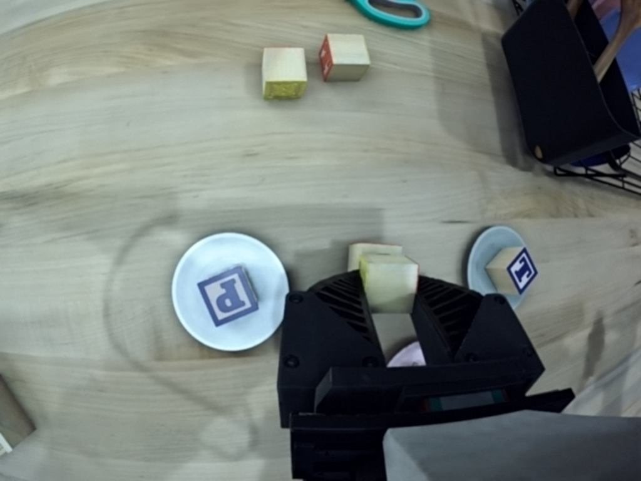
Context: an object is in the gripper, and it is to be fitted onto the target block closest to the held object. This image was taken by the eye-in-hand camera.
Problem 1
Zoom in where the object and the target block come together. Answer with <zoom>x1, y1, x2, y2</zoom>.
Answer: <zoom>320, 220, 430, 330</zoom>
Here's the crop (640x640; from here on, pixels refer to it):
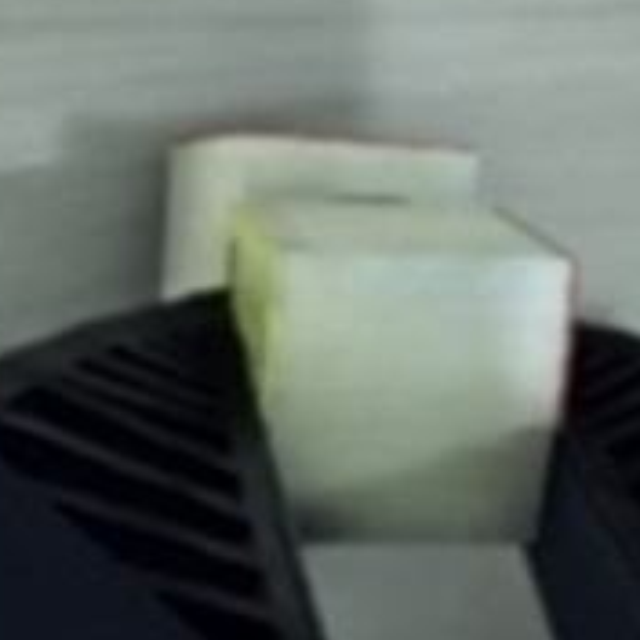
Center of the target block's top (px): (358, 269)
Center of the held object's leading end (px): (353, 331)
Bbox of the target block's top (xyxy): [229, 127, 479, 404]
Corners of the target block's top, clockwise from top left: (245, 127), (479, 144), (465, 404), (229, 398)
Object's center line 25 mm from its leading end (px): (407, 393)
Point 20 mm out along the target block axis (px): (431, 273)
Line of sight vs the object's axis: 18.8°
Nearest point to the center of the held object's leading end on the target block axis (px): (380, 270)
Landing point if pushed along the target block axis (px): (332, 328)
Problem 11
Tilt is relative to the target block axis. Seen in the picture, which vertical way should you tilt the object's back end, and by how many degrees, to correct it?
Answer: Up, 11.8°
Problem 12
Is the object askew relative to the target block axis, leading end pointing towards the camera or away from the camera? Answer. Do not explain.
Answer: Away
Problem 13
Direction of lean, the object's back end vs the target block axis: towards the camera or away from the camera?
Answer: Towards
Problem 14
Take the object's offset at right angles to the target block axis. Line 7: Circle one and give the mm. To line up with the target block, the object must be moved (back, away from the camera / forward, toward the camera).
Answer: Back, away from the camera, 2.4 mm
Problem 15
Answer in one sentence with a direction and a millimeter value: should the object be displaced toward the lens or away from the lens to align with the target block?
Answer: It should be displaced 2.4 mm away from the lens.
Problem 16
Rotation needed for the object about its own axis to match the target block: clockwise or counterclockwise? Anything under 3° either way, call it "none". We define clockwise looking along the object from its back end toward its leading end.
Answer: none
